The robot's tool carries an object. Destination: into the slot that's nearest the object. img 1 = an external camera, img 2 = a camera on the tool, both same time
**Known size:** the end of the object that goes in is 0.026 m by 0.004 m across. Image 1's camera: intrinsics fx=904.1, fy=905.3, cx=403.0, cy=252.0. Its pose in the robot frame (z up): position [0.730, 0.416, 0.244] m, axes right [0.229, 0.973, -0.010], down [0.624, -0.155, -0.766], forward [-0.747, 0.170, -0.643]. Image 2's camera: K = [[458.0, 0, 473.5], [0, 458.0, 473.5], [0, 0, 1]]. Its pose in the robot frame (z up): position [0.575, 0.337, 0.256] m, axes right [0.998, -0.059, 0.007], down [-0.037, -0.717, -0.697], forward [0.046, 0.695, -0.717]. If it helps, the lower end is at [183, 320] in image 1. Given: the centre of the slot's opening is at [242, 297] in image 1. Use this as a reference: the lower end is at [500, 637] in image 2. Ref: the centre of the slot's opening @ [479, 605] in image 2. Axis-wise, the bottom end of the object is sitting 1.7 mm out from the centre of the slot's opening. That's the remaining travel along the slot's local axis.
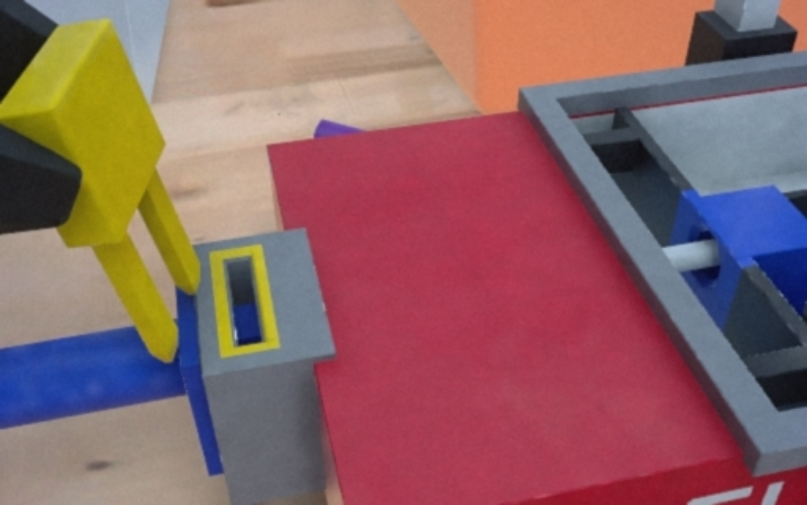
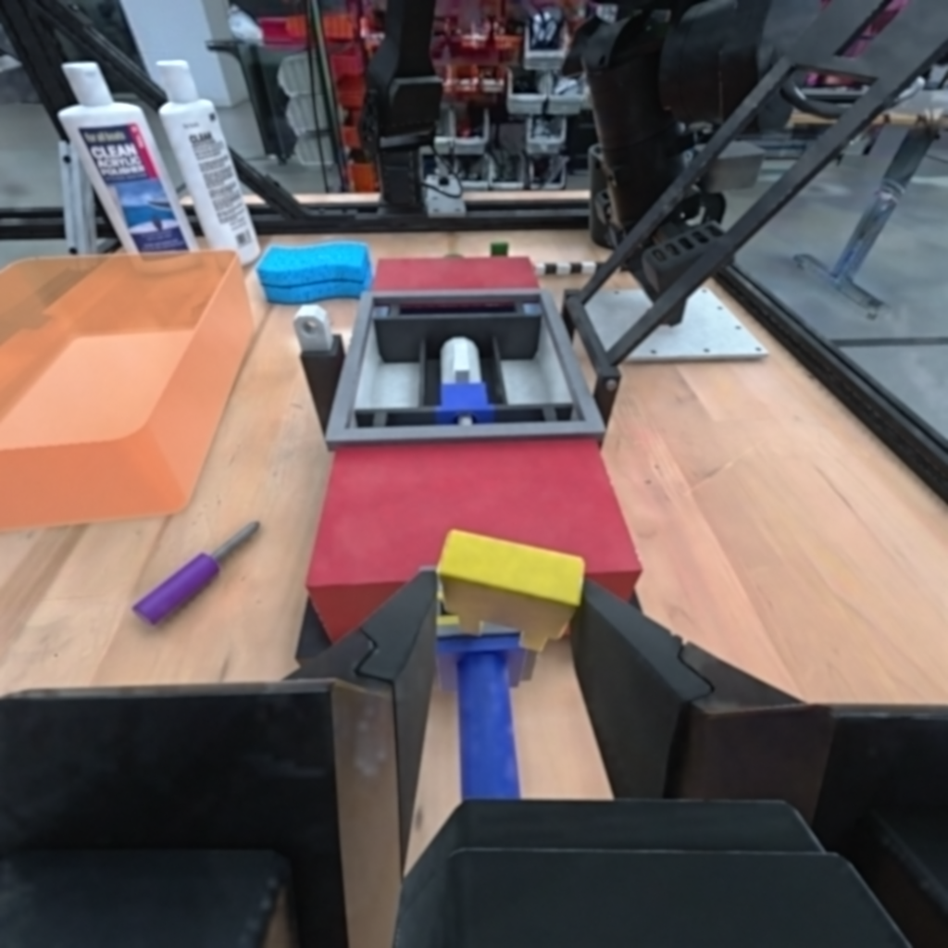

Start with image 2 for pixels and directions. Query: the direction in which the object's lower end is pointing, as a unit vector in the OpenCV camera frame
[0.01, 0.55, 0.83]
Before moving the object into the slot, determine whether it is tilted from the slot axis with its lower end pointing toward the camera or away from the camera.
Away
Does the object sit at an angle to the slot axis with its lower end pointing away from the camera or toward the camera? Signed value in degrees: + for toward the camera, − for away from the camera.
-11
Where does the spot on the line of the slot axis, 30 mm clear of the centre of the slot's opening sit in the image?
[480, 555]
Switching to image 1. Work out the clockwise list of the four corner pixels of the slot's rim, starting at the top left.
[221, 258], [251, 253], [265, 340], [233, 346]
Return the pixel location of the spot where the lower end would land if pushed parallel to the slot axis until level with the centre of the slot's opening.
[184, 325]
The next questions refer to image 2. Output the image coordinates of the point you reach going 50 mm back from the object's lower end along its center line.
[508, 583]
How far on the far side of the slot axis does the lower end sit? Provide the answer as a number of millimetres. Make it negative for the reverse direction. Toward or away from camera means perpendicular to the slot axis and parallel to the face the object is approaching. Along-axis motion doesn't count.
-11.6
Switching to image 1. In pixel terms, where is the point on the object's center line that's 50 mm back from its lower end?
[81, 118]
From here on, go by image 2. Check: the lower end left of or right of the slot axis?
Right
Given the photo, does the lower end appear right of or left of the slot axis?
Right
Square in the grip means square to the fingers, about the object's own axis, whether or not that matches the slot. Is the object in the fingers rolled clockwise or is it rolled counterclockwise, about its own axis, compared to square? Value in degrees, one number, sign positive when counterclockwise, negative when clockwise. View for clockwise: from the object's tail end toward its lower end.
-13
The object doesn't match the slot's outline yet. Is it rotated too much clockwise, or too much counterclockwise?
It's rotated too much clockwise.
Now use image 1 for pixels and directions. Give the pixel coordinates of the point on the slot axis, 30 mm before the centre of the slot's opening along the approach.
[223, 183]
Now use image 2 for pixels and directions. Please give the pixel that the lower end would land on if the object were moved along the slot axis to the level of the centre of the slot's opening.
[500, 640]
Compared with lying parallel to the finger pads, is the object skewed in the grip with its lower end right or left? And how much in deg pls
Right, 1°
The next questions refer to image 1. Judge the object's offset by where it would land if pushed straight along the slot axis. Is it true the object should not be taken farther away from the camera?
No
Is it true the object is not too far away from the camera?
Yes
